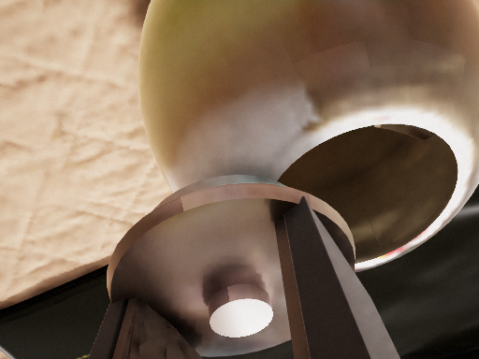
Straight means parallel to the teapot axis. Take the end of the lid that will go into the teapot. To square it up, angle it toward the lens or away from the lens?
Toward the lens
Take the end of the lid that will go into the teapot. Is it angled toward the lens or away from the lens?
Away from the lens
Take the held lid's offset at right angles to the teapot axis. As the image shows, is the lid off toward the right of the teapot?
No
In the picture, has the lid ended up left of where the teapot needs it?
Yes
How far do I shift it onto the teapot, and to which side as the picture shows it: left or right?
27.3 mm to the right
